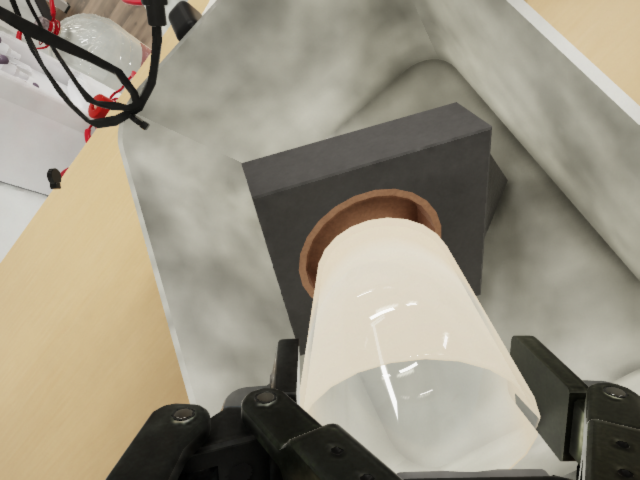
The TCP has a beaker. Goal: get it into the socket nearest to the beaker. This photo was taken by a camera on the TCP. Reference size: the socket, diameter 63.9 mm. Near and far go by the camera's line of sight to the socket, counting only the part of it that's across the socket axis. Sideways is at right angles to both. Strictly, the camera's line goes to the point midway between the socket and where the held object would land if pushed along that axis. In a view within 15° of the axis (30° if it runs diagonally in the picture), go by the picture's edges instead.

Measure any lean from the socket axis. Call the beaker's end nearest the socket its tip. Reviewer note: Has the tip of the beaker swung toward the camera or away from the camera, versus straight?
The tip has swung 9° away from the camera.

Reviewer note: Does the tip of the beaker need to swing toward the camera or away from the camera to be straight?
The tip needs to swing 9° toward the camera.

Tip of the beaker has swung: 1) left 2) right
2

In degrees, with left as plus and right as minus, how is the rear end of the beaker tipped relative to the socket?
+13°

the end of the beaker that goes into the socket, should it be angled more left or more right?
left
